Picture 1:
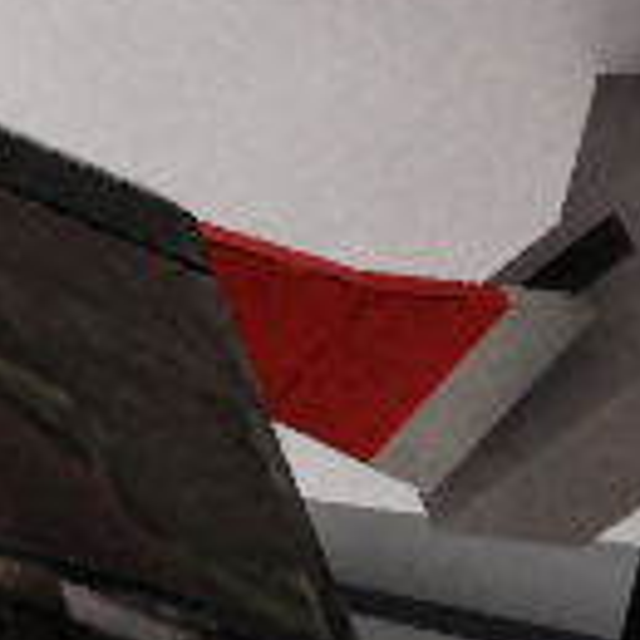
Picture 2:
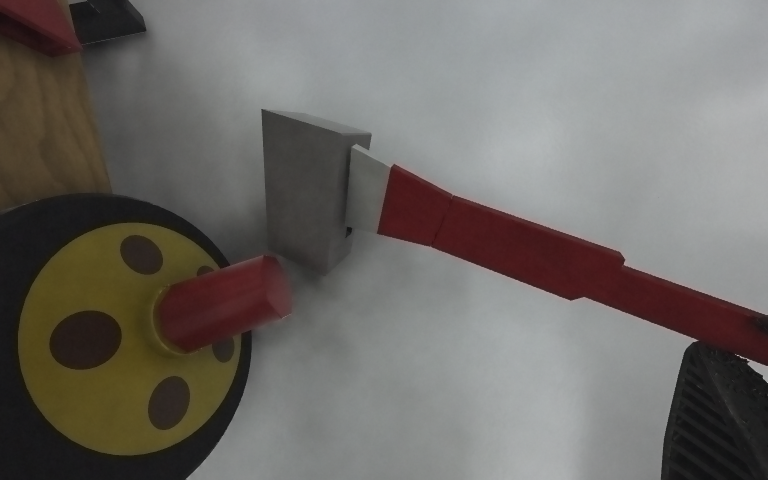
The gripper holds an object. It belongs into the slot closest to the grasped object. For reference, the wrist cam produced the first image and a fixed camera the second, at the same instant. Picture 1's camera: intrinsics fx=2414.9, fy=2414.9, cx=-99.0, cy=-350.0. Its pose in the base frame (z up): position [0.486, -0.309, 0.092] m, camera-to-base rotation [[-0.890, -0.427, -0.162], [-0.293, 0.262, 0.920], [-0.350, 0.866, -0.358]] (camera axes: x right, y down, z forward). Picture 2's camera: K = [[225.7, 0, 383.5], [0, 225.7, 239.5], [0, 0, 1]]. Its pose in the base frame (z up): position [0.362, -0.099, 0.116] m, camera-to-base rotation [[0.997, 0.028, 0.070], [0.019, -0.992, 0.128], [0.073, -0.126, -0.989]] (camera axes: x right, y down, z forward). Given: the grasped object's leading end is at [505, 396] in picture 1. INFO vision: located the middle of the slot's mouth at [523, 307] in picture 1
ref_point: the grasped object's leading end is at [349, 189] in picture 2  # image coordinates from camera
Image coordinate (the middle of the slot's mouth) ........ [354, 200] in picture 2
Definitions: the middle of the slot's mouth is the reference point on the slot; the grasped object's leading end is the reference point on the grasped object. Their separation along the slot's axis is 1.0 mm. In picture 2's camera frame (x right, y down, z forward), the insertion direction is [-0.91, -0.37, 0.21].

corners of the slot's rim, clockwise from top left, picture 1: [419, 362], [614, 210], [635, 249], [436, 401]
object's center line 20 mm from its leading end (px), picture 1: [378, 361]
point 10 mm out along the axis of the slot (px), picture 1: [463, 295]
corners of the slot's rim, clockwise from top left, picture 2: [357, 158], [364, 157], [351, 233], [345, 238]
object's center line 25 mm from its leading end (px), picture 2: [424, 217]
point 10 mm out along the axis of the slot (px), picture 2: [379, 210]
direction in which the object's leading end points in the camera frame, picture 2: [-0.92, -0.36, 0.15]
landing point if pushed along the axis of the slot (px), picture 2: [346, 188]
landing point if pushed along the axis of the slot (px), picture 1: [511, 397]
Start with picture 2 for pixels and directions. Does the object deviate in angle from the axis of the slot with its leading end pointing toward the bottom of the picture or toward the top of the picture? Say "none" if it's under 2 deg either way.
none
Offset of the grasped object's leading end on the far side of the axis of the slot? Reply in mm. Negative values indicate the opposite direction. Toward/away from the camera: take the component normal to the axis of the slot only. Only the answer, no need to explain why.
-8.8
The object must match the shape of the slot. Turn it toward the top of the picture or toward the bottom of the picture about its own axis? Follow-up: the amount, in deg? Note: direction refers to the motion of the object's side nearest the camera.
11 deg up
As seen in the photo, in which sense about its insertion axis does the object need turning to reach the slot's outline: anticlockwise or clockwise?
clockwise
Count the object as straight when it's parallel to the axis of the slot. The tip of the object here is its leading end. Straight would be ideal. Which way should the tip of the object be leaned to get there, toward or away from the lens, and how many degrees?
Away from the lens, 4°
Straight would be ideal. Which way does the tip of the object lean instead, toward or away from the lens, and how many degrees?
Toward the lens, 4°
